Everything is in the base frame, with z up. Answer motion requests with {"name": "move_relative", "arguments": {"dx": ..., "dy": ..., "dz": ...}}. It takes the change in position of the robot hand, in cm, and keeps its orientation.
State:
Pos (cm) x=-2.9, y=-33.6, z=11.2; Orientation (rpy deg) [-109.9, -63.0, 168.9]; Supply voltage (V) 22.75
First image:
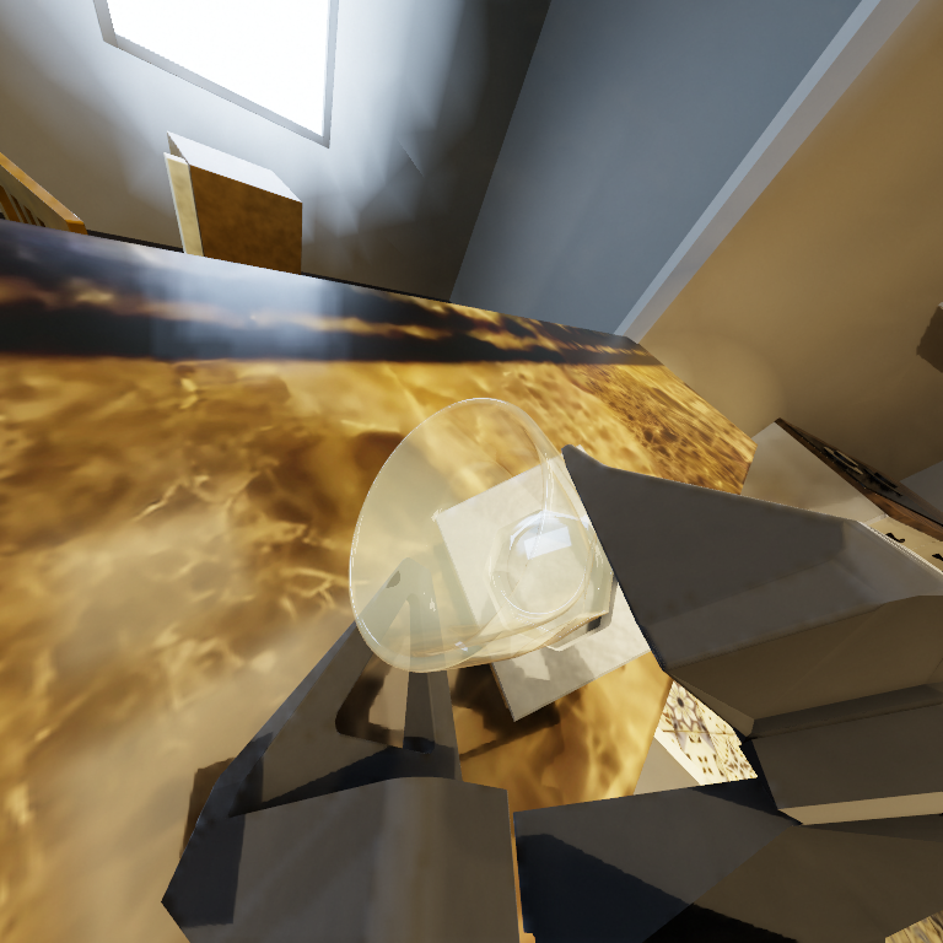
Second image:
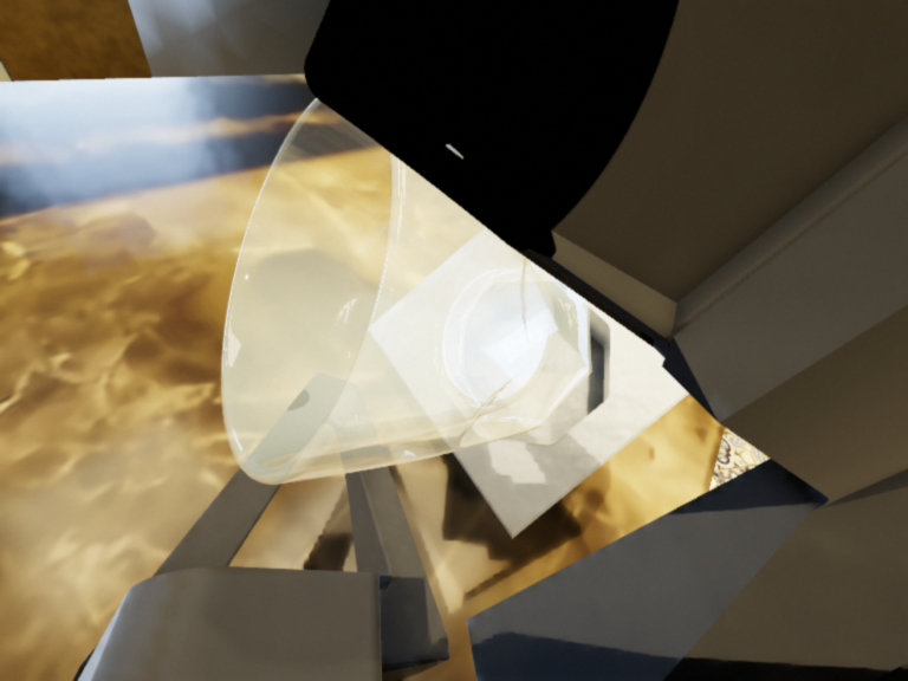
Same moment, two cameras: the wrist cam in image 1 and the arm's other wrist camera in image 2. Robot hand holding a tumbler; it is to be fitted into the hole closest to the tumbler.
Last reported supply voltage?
22.75 V

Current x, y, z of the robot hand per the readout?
x=-2.9, y=-33.6, z=11.2

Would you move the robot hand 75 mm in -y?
{"name": "move_relative", "arguments": {"dx": 0.0, "dy": -7.5, "dz": 0.0}}
